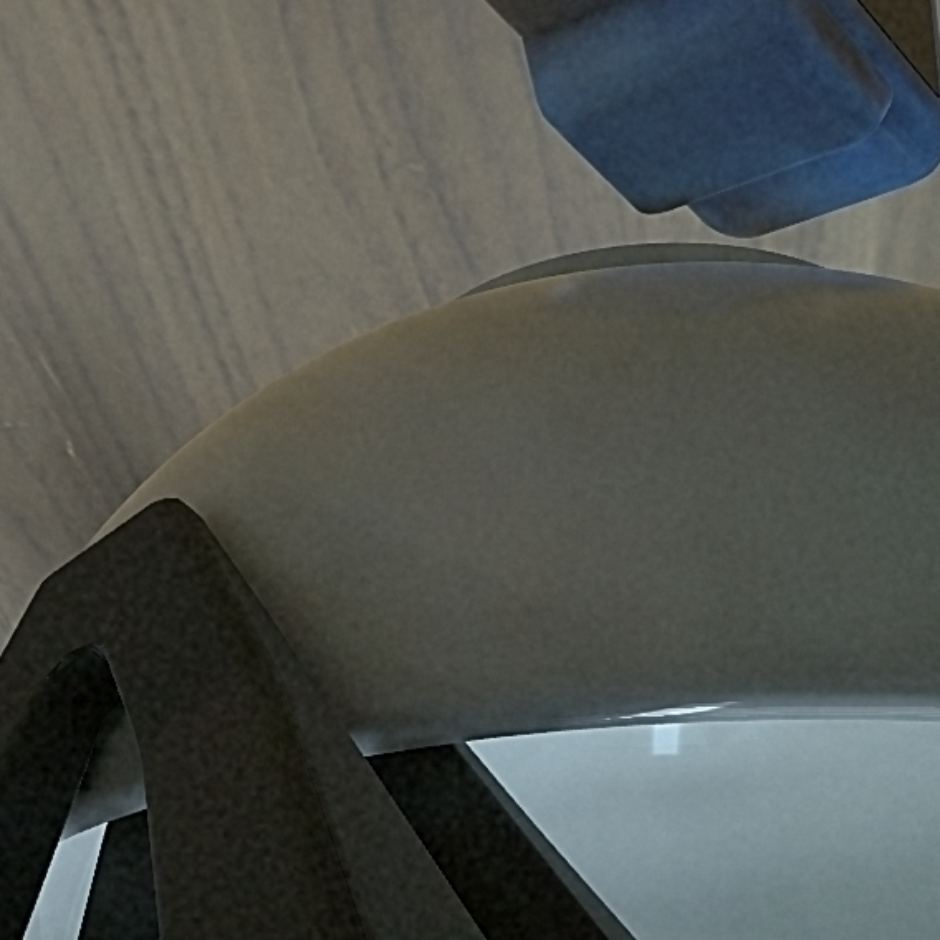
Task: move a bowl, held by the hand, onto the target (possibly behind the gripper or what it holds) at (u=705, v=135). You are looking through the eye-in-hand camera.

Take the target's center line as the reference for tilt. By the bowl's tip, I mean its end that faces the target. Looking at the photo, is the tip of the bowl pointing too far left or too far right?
It's pointing too far left.

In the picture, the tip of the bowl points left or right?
left

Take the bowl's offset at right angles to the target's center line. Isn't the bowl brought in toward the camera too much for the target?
No

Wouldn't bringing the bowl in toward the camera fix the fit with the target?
Yes

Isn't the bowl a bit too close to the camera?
No

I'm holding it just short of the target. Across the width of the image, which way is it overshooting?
To the left.

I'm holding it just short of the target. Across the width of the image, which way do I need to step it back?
To the right.

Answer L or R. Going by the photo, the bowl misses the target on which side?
L

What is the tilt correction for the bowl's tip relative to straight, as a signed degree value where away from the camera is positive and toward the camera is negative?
+4°
